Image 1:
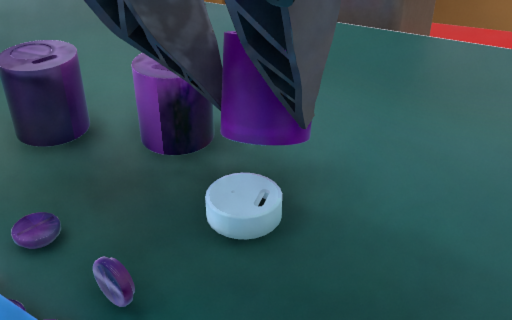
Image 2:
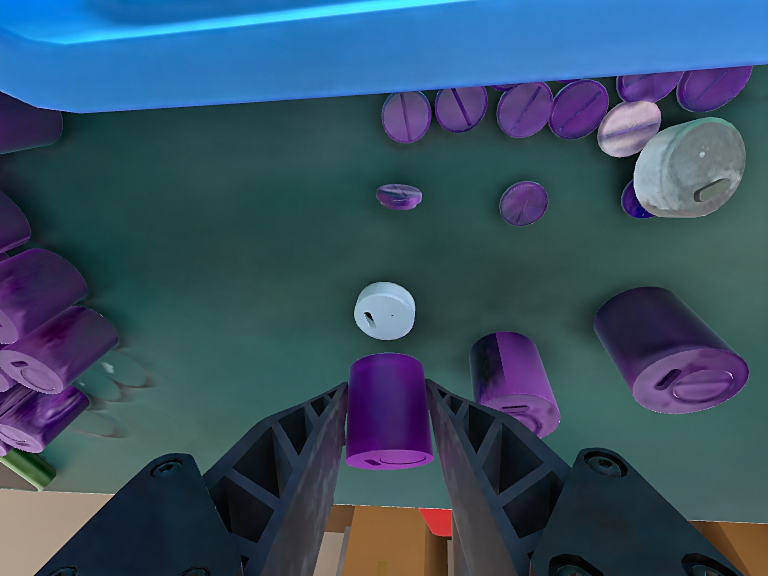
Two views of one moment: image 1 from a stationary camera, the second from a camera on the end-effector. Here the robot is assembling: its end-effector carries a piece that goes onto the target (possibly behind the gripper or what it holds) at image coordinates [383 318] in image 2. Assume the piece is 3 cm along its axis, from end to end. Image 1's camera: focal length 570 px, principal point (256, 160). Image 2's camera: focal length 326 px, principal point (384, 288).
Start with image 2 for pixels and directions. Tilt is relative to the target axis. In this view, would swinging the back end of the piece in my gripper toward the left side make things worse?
No

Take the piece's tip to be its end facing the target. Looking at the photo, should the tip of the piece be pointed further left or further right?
It should be pointed further right.

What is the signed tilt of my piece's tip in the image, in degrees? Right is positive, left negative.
-11.5°

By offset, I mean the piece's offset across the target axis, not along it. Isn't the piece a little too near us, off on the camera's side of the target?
No

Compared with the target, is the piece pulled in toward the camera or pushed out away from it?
Pushed out

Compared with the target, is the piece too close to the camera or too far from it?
Too far

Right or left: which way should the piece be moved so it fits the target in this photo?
left

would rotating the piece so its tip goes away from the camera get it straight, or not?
yes

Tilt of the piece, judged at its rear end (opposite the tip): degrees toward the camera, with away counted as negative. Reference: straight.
-15.3°

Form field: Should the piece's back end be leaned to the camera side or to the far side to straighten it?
The back end should be leaned 15.3° to the camera side.
